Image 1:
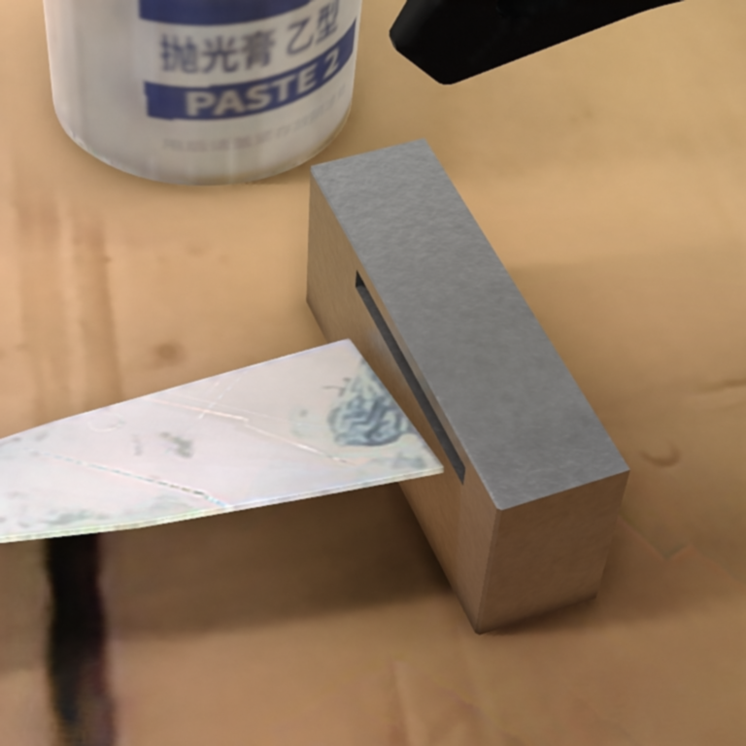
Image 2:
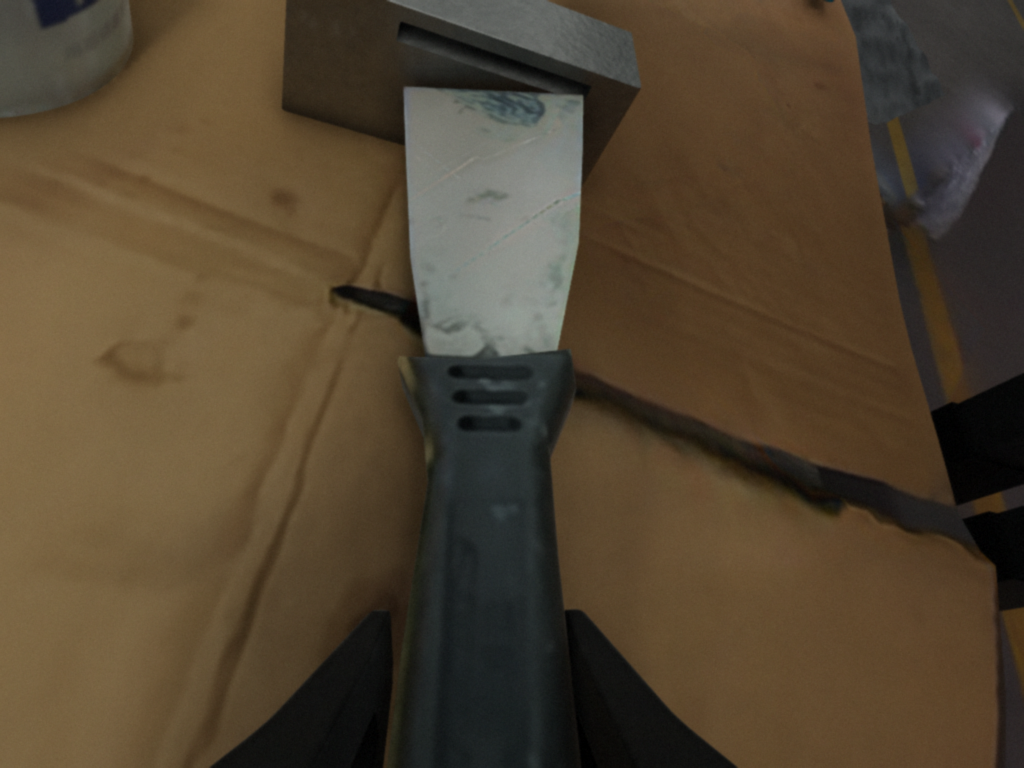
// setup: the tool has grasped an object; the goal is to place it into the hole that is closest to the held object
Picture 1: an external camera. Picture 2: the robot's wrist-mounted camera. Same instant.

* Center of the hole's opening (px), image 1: x=407, y=373
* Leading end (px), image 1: x=394, y=401
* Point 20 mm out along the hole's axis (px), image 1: x=313, y=399
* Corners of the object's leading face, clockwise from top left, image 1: x=349, y=337, x=445, y=467, x=445, y=472, x=349, y=342
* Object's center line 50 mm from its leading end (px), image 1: x=153, y=455
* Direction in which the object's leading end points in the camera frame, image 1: [0.93, -0.20, 0.31]
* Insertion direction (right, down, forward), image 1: [0.92, -0.26, 0.28]
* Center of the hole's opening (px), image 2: x=497, y=64
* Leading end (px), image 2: x=493, y=92
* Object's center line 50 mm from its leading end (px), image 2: x=491, y=213
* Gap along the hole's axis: 3 mm
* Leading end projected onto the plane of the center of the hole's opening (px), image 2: x=493, y=85
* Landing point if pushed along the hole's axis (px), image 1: x=407, y=397
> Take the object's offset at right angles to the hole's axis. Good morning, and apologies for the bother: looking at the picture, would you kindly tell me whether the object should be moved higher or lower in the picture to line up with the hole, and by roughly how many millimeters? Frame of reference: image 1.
Higher, by 5 mm
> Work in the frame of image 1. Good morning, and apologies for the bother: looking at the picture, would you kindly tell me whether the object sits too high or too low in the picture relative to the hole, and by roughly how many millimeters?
Too low, by 5 mm
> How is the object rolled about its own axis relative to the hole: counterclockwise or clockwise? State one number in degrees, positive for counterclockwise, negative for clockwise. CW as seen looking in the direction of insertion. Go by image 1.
17
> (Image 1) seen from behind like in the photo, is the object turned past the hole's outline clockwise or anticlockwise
anticlockwise
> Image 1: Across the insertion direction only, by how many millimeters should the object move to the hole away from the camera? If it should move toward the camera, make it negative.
-5 mm
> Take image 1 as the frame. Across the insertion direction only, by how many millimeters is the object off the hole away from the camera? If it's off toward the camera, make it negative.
+5 mm
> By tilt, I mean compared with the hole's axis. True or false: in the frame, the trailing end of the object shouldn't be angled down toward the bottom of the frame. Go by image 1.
False
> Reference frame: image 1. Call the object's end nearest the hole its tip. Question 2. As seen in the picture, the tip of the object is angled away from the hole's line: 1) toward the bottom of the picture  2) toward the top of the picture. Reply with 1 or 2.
1
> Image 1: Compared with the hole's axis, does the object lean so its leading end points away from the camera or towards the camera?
Away
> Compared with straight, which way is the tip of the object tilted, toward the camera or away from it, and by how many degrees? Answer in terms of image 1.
Away from the camera, 2°
